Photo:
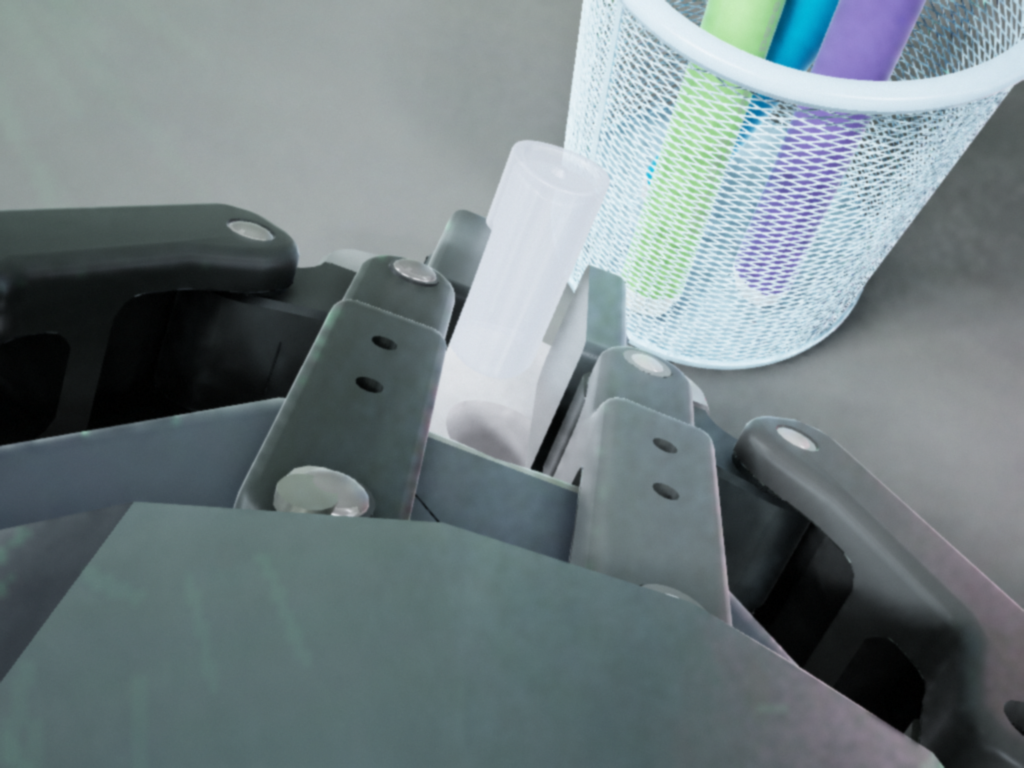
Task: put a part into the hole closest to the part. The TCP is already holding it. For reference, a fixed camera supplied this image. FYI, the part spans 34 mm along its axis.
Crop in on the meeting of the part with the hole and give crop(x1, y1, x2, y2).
crop(170, 70, 610, 510)
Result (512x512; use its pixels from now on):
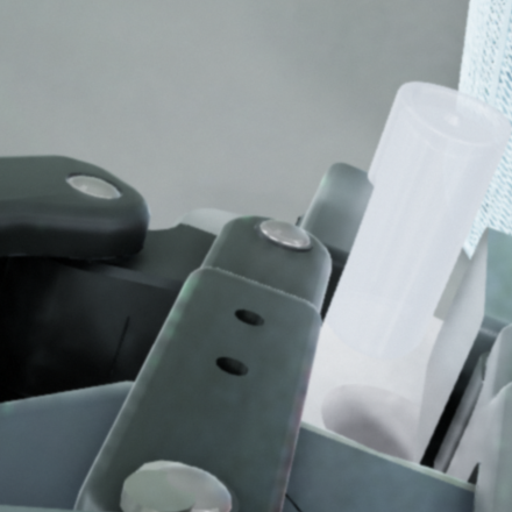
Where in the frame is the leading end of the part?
(371, 324)
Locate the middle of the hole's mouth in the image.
(377, 427)
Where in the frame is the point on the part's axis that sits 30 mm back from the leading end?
(445, 141)
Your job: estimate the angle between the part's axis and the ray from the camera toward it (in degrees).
58 degrees
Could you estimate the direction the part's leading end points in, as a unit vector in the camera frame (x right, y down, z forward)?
[-0.32, 0.77, 0.55]
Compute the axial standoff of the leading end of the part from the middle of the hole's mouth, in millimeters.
16.2 mm
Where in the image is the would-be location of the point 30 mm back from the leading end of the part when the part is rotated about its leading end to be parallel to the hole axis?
(443, 157)
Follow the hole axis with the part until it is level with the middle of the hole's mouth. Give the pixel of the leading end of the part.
(339, 400)
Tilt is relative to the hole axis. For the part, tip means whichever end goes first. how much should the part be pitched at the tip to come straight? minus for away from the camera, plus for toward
-8°
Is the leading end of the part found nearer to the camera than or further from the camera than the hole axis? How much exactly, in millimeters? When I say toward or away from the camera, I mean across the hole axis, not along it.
further, 1.9 mm
